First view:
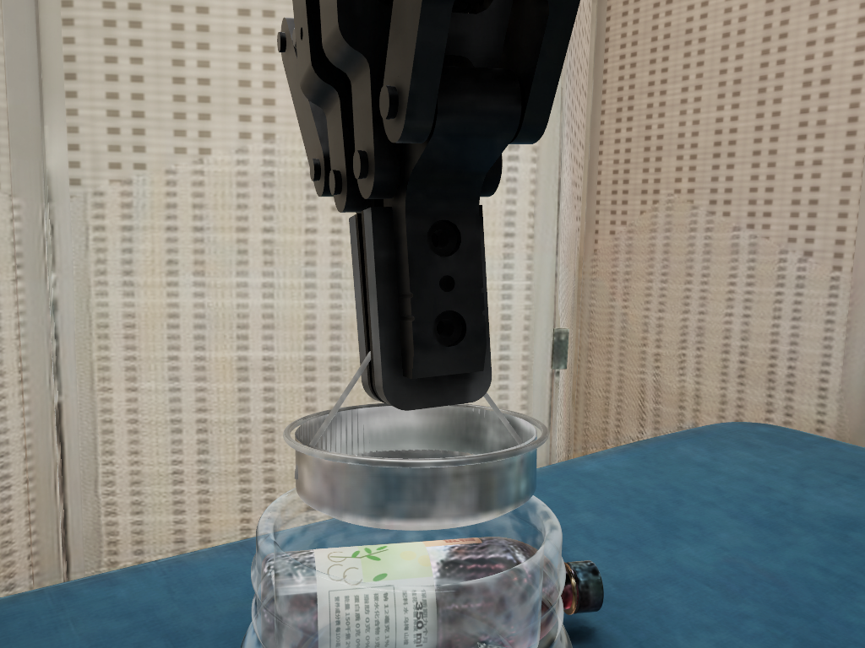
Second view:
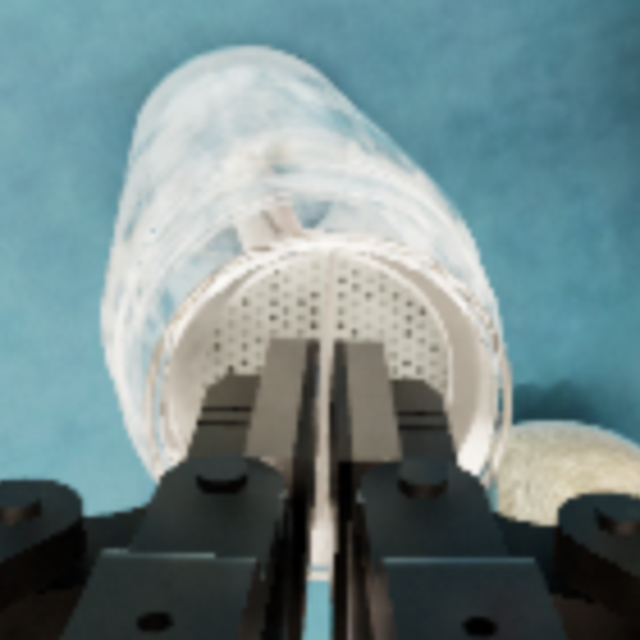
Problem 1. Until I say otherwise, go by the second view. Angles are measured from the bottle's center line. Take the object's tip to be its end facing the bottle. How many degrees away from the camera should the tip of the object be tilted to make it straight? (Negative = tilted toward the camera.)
-2°
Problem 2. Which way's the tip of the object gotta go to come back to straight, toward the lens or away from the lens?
Toward
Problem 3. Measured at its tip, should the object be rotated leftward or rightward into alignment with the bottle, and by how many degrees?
Leftward, 4°
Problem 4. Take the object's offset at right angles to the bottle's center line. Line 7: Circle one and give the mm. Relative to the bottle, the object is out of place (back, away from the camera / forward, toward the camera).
Forward, toward the camera, 0.7 mm
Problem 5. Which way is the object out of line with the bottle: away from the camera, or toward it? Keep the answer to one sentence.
It is out of line toward the camera.
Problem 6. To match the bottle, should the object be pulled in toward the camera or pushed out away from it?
Pushed out
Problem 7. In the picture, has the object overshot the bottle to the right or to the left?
It has overshot to the right.
